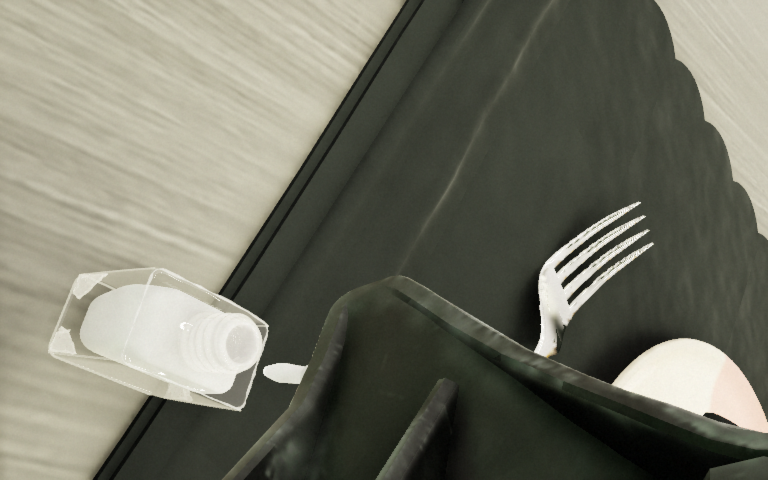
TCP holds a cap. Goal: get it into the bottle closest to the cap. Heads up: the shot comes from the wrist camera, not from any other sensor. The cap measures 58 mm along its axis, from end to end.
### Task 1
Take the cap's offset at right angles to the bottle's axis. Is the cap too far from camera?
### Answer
Yes
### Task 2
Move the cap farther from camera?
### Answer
No
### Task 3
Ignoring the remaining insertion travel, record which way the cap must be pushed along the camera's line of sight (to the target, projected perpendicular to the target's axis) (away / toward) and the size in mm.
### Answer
Toward, 4.3 mm
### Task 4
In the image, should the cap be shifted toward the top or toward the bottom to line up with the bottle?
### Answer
Toward the top
